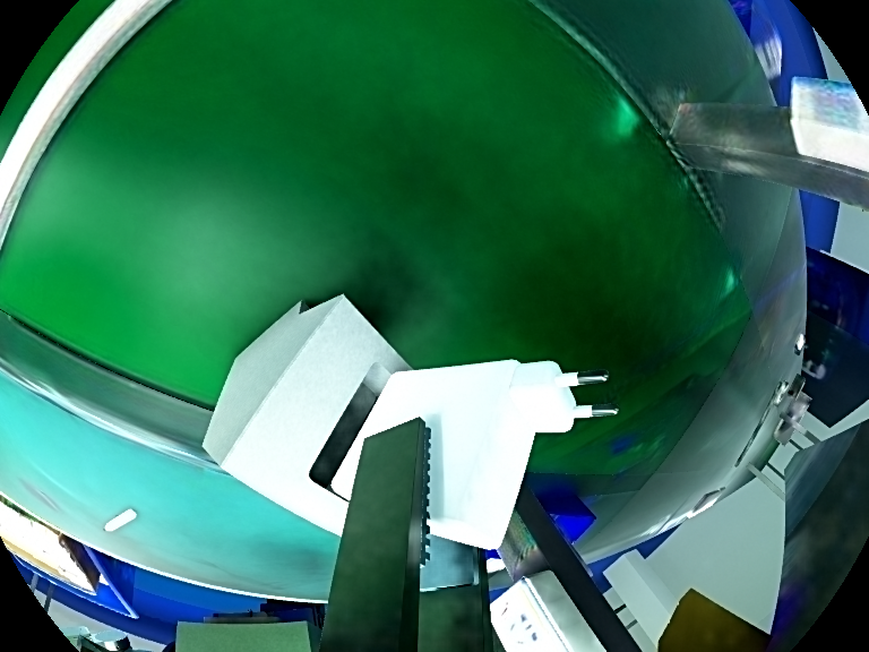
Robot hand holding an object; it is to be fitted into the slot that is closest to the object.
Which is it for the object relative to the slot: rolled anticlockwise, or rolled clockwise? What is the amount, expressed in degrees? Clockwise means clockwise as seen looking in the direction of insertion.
clockwise, 1 deg
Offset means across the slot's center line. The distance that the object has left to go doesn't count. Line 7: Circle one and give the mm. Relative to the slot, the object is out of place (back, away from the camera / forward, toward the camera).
Back, away from the camera, 6 mm
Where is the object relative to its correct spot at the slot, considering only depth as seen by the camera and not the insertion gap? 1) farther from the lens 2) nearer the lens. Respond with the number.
1
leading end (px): (380, 441)
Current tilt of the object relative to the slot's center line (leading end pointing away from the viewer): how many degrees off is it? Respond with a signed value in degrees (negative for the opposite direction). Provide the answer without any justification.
-1
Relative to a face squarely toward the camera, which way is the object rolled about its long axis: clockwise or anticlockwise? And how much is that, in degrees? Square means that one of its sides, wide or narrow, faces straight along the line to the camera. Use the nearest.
clockwise, 25 deg
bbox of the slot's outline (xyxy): [305, 358, 412, 506]
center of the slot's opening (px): (364, 432)
